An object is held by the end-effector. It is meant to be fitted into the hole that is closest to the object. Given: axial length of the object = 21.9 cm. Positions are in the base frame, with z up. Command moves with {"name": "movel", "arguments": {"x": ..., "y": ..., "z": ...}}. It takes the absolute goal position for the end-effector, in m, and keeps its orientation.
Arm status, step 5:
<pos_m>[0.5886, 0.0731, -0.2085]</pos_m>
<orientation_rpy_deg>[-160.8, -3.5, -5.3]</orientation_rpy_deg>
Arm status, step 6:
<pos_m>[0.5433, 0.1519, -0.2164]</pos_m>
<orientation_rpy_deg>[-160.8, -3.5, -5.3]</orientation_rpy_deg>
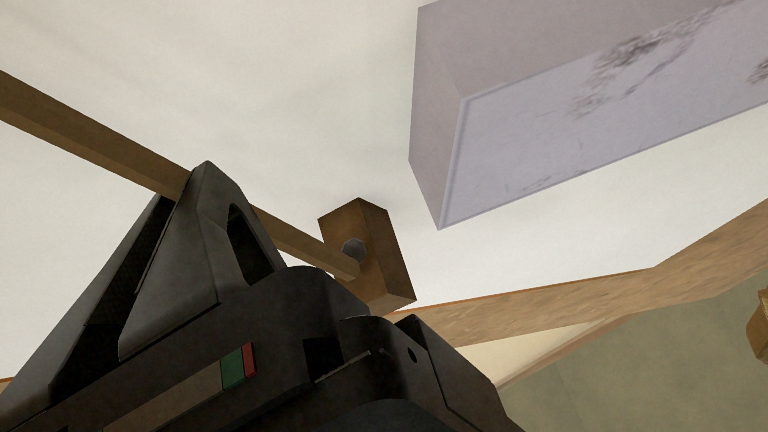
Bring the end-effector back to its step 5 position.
{"name": "movel", "arguments": {"x": 0.5886, "y": 0.0731, "z": -0.2085}}
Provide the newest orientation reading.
[-160.8, -3.5, -5.3]
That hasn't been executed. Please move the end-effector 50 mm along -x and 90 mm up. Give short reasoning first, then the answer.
Now at [0.5433, 0.1519, -0.2164]
Move by [-0.0500, 0.0000, 0.0900]
x: 0.5433 - 0.0500 = 0.4933
y: 0.1519 + 0.0000 = 0.1519
z: -0.2164 + 0.0900 = -0.1264
Final answer: {"name": "movel", "arguments": {"x": 0.4933, "y": 0.1519, "z": -0.1264}}
